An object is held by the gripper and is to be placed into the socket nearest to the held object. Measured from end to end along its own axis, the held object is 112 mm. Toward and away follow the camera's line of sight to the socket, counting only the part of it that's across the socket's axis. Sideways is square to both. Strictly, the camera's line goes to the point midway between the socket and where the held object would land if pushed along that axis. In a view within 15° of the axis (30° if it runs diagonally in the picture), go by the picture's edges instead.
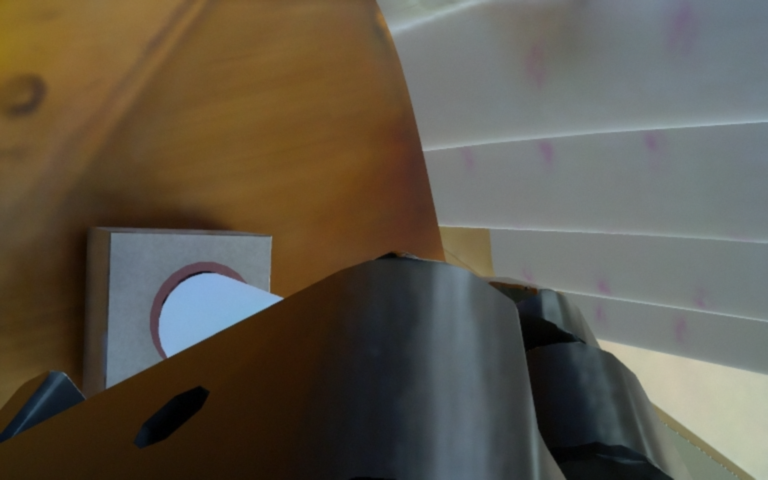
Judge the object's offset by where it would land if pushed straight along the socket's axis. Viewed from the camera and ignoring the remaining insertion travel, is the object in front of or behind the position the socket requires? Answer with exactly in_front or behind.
in_front
